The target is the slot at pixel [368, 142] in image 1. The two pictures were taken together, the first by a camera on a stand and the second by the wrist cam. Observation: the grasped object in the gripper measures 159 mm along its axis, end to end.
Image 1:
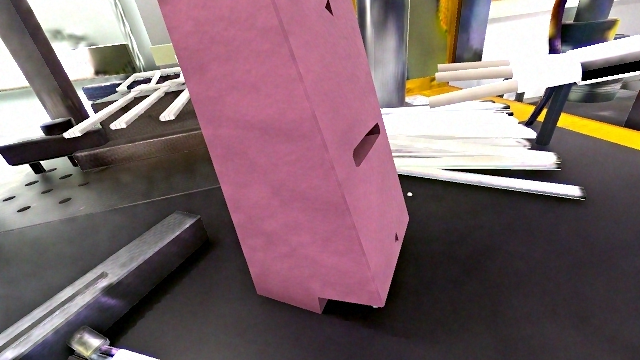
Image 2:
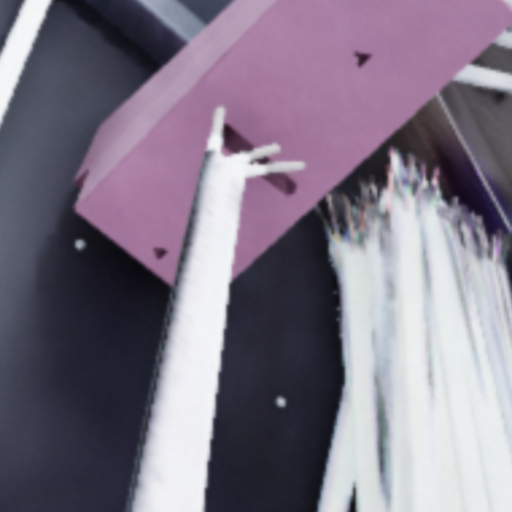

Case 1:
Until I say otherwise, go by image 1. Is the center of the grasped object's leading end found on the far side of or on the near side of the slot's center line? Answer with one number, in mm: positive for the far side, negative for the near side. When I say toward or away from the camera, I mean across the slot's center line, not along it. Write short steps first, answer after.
Image 1: leading end at [434, 84], slot at [368, 142]
Image 2: leading end at [261, 138], slot at [255, 160]
Let g be the gap along the axis, d the offset away from image 1's camera, and s the offset downward in image 1
s ≈ -10.1 mm
In image 1 it looks 15.0 mm out along the axis: 0.93 g + 0.36 d + 0.02 s = 15.0
In image 2 it looks 1.0 mm across the axis (right is positive): 0.57 d - 0.82 s = 1.0
Solving: g = 21.3 mm, d = -12.8 mm
=> -12.8

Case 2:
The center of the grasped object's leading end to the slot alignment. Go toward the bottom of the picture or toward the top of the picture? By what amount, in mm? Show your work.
Leading end at [434, 84], slot at [368, 142]
Gap along the axis ≈ 21.3 mm
Pushed straight in, it lands at [342, 108]
Its miss has a component of 38.0 px toward the top of the picture
Scale that way ≈ 3.74 px/mm
Offset = 38.0 / 3.74 = 10.2 mm
=> Down, 10.2 mm
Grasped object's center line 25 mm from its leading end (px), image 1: [603, 43]
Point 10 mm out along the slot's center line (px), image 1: [402, 135]
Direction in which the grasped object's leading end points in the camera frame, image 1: [-0.85, 0.07, 0.52]
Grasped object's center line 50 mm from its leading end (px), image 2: [250, 285]
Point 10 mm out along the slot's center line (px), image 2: [254, 180]
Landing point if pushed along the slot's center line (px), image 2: [262, 97]

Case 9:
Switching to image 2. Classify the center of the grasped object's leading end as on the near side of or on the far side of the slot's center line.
Near side

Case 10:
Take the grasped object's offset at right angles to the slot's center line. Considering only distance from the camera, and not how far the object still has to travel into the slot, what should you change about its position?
Move it farther from the camera

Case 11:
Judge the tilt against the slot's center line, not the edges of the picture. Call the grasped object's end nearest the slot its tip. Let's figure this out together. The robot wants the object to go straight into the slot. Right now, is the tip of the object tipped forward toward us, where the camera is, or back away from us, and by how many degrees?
Forward toward us, 2 degrees.

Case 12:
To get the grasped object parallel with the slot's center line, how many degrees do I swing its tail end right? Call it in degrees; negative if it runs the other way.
1

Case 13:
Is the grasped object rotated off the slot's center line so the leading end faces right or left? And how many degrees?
Right, 1°
